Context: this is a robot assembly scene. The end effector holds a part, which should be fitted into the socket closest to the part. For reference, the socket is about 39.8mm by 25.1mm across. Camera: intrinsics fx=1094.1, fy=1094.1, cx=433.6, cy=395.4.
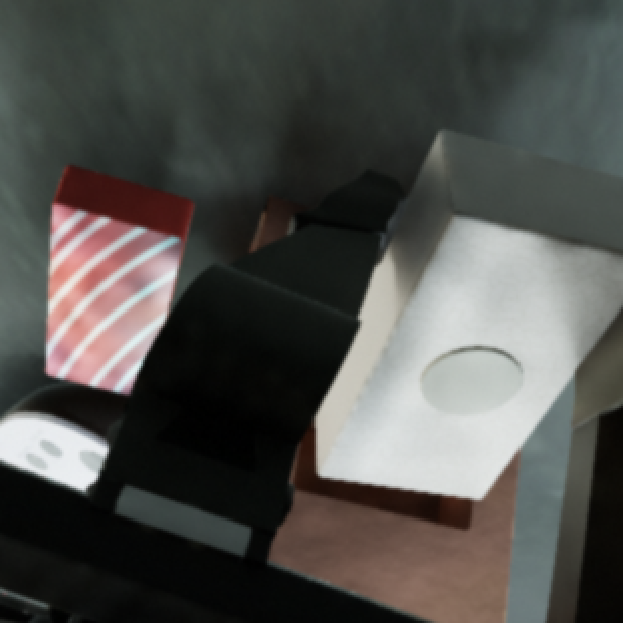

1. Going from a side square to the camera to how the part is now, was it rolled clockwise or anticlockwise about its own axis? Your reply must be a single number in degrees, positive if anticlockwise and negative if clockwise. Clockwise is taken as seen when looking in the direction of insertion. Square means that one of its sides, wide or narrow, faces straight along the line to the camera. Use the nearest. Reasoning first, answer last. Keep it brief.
Across its leading end, its midline runs from (313, 435) to (476, 460)
Square to the camera, that would run from (322, 404) to (471, 492)
So it's rolled about 28° anticlockwise
Answer: 28
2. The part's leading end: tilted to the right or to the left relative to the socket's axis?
left
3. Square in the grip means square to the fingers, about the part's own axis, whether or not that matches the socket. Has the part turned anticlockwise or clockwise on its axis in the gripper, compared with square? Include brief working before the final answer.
Across its leading end, its midline runs from (313, 435) to (476, 460)
Square in the fingers, that would run from (315, 420) to (476, 476)
So it's rolled about 13° anticlockwise
Answer: anticlockwise
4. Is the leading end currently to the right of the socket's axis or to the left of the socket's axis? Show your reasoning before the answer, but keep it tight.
Leading end at (397, 448), socket at (390, 457)
Gap along the axis ≈ 9.1 mm
Pushed straight in, it lands at (384, 463)
Its miss has a component of 6.1 px to the left
Scale that way ≈ 4.44 px/mm
Offset = 6.1 / 4.44 = 1.4 mm
Answer: left
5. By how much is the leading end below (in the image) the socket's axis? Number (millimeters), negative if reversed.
1.7
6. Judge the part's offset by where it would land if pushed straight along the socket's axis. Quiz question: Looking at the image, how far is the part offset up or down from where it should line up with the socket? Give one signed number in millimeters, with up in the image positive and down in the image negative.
-1.7 mm
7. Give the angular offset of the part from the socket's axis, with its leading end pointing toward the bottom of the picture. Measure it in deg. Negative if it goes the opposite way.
14
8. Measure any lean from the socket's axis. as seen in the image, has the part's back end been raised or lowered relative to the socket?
it's been raised.
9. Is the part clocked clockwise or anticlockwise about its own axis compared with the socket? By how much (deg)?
anticlockwise, 7°
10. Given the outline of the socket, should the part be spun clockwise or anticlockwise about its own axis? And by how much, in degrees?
clockwise, 7°
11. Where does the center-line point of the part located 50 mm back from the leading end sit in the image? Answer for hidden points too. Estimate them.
(494, 285)
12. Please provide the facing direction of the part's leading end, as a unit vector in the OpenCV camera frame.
[-0.37, 0.61, 0.70]
